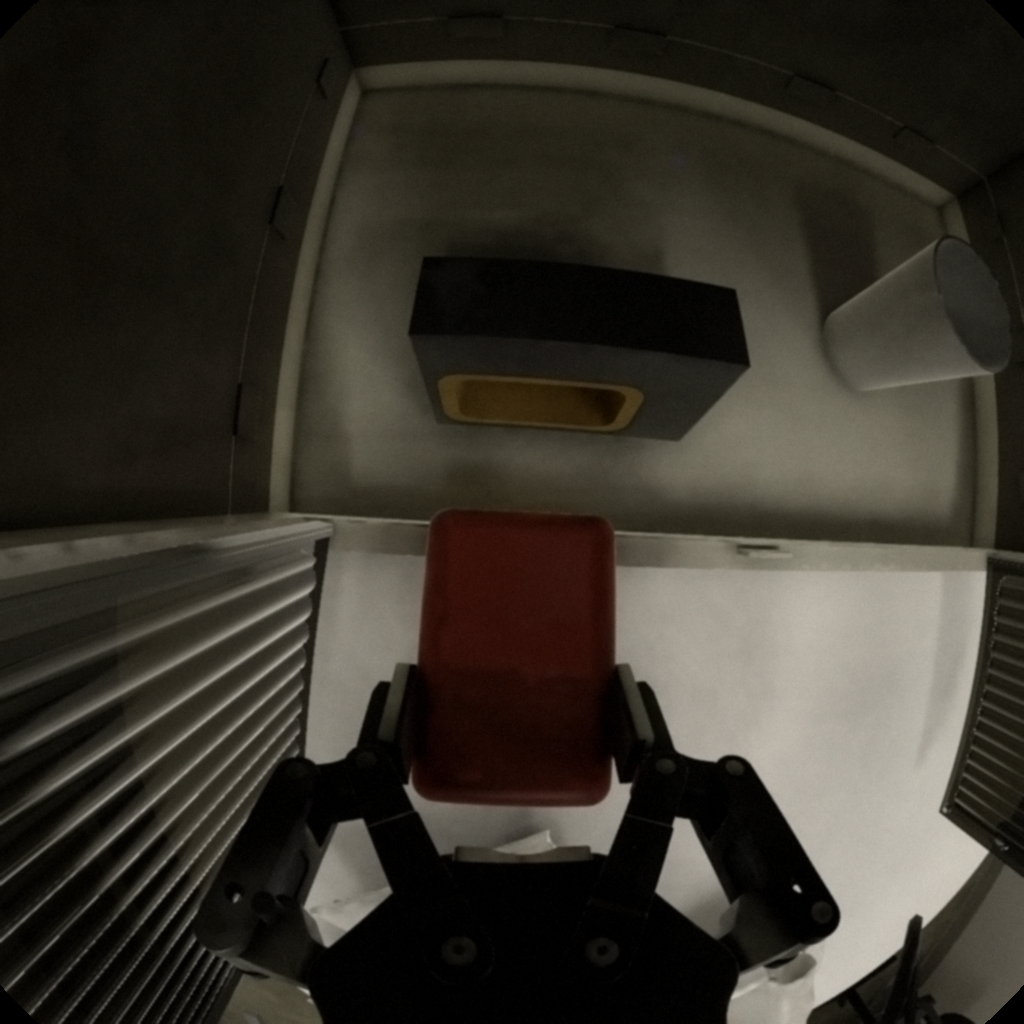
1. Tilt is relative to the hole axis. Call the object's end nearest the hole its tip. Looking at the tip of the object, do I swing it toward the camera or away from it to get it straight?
Toward

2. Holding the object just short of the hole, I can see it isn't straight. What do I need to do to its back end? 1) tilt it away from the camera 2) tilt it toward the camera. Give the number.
1

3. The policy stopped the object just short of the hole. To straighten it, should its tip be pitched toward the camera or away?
Its tip should be pitched toward the camera.

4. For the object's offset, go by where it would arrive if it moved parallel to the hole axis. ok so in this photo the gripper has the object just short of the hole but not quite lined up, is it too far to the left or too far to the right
too far to the left

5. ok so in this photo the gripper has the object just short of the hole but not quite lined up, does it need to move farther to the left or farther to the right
farther to the right

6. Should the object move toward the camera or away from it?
away

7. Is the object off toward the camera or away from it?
toward

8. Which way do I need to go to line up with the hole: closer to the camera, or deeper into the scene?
Deeper into the scene.
